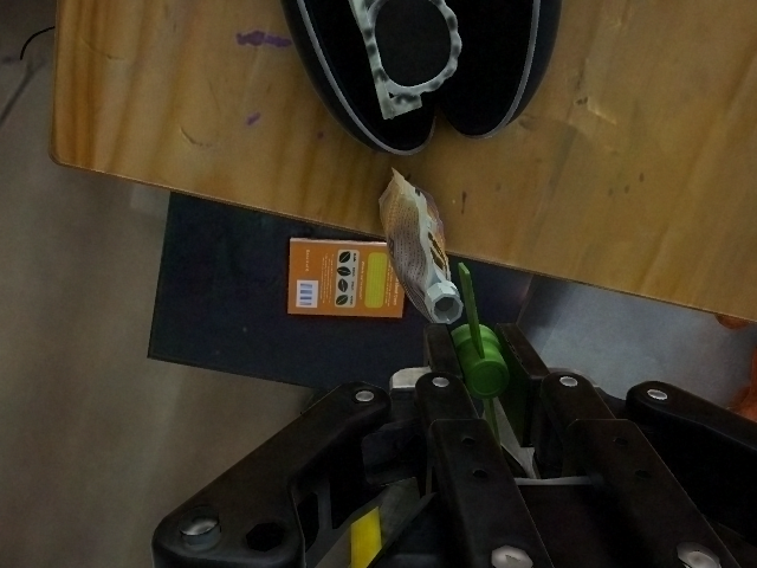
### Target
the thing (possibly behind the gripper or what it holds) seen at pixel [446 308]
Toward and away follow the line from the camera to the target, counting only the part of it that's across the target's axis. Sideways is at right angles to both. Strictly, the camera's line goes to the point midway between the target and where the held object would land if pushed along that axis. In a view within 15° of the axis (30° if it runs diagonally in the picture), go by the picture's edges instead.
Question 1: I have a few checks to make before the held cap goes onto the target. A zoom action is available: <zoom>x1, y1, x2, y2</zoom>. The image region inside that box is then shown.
<zoom>410, 260, 540, 390</zoom>
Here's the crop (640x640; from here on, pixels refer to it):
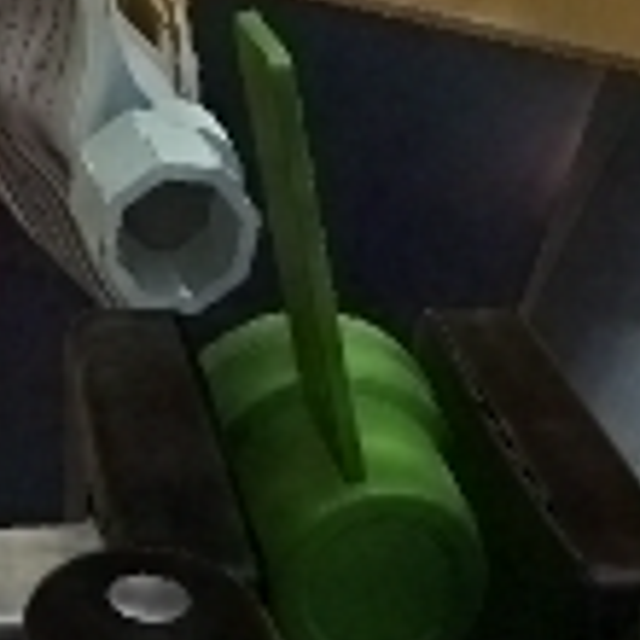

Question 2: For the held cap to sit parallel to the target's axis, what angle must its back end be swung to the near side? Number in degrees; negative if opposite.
1

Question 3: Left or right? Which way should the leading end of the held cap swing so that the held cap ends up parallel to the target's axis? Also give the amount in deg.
0 degrees

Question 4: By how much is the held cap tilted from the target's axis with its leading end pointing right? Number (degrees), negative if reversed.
0

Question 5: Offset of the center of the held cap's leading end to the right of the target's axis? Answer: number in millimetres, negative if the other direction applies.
0.1

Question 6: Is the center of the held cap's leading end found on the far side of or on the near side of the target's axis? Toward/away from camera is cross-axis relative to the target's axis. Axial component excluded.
Far side

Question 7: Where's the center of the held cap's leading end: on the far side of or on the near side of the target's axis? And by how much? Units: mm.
3.0 mm to the far side

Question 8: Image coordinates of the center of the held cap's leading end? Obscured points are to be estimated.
(293, 436)

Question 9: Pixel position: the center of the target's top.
(178, 239)

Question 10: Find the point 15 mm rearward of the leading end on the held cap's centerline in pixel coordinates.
(359, 550)

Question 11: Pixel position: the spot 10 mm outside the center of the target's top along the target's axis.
(207, 291)

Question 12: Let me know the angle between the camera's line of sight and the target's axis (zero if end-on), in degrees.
25

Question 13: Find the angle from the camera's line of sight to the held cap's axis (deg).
31

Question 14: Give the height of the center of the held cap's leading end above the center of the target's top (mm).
28.3

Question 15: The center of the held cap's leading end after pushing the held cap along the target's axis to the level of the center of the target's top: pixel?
(197, 270)

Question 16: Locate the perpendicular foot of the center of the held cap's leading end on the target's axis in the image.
(271, 401)
